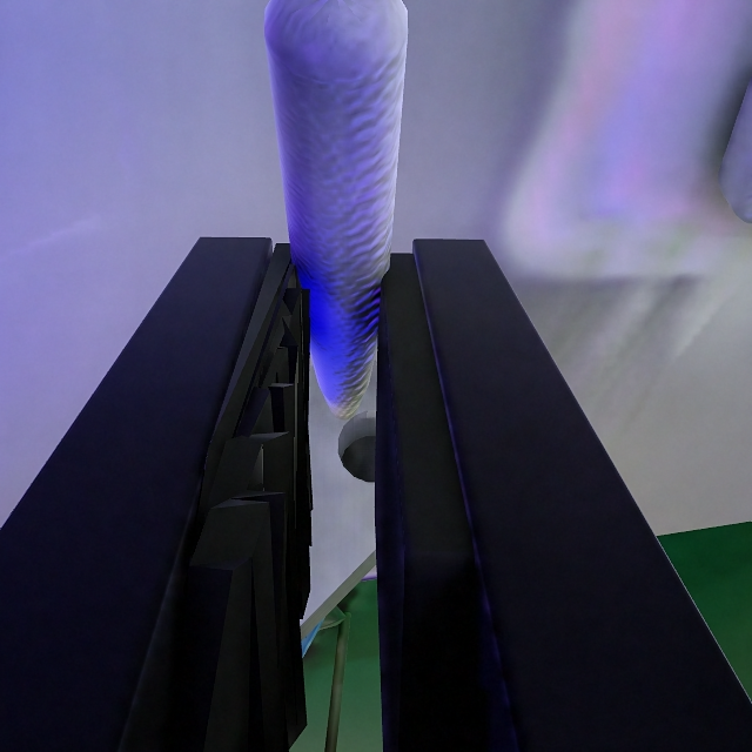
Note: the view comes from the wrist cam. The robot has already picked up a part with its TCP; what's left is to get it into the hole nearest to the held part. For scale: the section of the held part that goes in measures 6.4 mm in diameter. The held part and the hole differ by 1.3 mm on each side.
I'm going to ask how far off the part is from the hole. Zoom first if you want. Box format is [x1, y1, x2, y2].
[260, 250, 490, 480]
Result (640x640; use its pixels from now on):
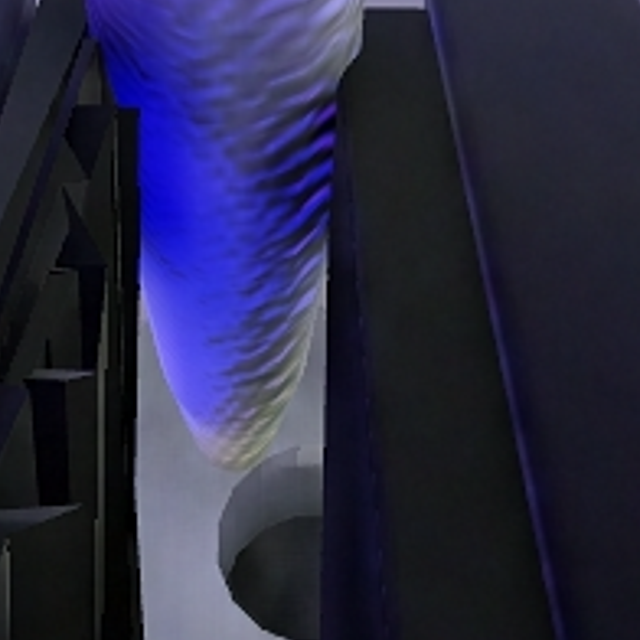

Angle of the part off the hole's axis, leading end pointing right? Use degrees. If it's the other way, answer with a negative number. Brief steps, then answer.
Leading end at (235,441)
30 mm back along its center line: (230,104)
If it were straight, that would be at (223,219)
The difference has a component of 5.9 px right
At about 31.68 px/mm, that's 5.9 / 31.68 = 0.2 mm
Its tail end leans asin(0.2 / 30) = 0° that way
Answer: 0

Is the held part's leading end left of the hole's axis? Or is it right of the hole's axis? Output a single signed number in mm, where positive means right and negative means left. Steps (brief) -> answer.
Leading end at (235,441), hole at (319,543)
Gap along the axis ≈ 3.8 mm
Pushed straight in, it lands at (236,461)
Its miss has a component of 83.7 px left
Scale that way ≈ 22.57 px/mm
Offset = 83.7 / 22.57 = 3.7 mm
Answer: -3.7

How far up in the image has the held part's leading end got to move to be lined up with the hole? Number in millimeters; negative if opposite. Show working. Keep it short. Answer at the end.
Leading end at (235,441), hole at (319,543)
Gap along the axis ≈ 3.8 mm
Pushed straight in, it lands at (236,461)
Its miss has a component of 82.4 px up in the image
Scale that way ≈ 22.12 px/mm
Offset = 82.4 / 22.12 = 3.7 mm
Answer: -3.7

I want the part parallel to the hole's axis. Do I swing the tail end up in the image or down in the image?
down
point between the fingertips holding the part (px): (228,380)
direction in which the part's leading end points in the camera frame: [-0.03, 0.39, 0.92]
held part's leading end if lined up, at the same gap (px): (321,526)
